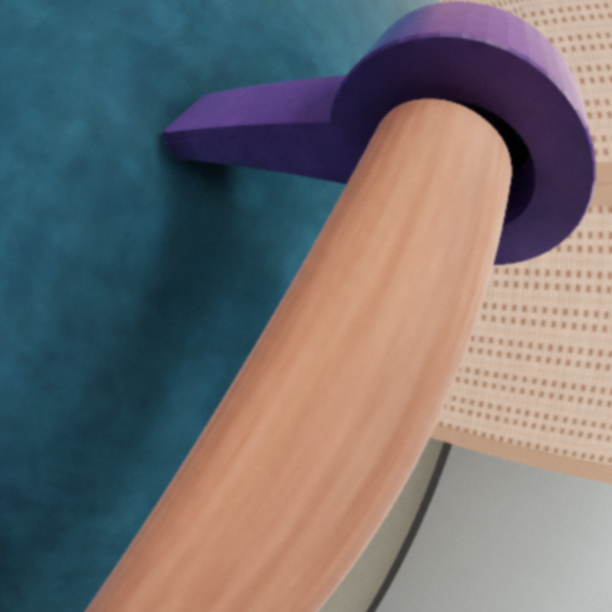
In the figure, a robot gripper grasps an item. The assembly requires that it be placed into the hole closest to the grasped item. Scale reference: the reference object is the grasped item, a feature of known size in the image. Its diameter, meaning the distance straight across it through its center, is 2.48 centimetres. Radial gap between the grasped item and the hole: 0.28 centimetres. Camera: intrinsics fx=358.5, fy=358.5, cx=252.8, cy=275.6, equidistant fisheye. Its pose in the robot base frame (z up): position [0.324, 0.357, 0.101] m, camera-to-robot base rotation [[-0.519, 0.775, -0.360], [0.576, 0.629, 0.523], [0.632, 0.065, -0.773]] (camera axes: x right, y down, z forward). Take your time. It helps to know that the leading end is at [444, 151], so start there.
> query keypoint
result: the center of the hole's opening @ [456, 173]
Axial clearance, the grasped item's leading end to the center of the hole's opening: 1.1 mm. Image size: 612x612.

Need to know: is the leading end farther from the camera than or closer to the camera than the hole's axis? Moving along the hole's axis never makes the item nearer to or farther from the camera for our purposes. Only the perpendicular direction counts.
Closer

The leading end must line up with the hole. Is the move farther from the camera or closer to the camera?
Farther

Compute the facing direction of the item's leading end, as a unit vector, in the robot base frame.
[-0.99, -0.09, 0.07]

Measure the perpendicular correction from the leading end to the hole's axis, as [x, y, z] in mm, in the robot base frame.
[0.0, 5.7, 0.3]

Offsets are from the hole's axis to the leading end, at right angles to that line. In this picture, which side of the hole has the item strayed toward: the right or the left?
It has strayed toward the left.

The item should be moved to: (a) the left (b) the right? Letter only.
b

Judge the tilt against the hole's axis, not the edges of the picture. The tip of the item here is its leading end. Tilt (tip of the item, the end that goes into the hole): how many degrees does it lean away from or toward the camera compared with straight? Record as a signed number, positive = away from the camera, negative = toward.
-6°

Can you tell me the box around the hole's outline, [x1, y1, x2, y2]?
[381, 99, 535, 231]

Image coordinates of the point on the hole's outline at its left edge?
[381, 147]

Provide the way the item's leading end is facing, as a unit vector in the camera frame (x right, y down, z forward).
[0.51, -0.82, 0.26]

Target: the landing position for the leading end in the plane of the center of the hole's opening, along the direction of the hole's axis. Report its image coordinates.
[446, 148]
